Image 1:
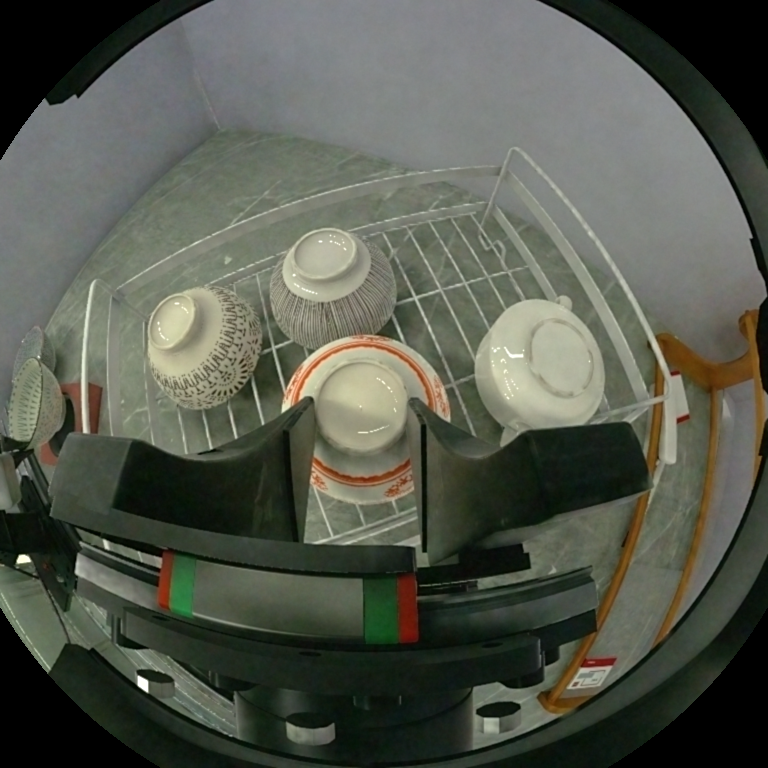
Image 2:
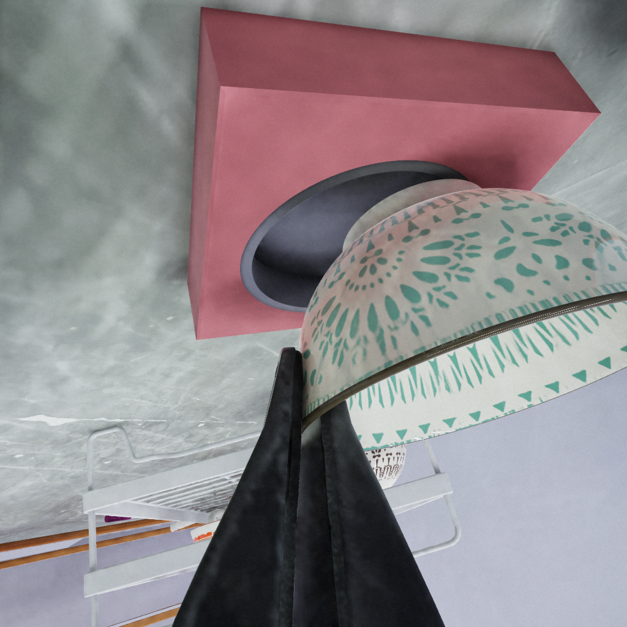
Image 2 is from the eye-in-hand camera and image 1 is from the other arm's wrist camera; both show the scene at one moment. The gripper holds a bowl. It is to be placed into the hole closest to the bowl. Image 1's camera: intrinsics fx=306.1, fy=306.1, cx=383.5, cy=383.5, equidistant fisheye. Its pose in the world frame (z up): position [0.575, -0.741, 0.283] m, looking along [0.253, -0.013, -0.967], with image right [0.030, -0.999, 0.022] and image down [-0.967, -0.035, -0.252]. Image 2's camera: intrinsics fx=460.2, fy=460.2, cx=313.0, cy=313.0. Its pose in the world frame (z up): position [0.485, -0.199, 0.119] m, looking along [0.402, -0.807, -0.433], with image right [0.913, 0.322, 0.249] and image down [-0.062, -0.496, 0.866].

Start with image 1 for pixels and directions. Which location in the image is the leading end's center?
(57, 412)
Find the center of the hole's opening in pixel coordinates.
(60, 424)
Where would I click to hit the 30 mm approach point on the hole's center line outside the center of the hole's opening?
(44, 420)
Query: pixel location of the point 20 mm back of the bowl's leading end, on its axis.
(46, 409)
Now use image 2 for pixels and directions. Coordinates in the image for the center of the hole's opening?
(359, 252)
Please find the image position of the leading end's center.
(413, 231)
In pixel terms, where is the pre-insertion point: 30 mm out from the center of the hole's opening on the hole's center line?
(385, 323)
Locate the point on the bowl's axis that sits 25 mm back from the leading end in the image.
(438, 290)
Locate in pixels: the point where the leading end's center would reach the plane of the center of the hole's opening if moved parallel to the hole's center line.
(412, 229)
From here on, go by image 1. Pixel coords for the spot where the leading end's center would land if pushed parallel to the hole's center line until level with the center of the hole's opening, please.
(57, 412)
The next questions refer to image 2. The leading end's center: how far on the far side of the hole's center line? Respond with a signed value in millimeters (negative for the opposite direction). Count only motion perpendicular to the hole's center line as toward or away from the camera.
-1
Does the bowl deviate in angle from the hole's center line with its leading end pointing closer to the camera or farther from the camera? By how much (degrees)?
0.2 degrees farther
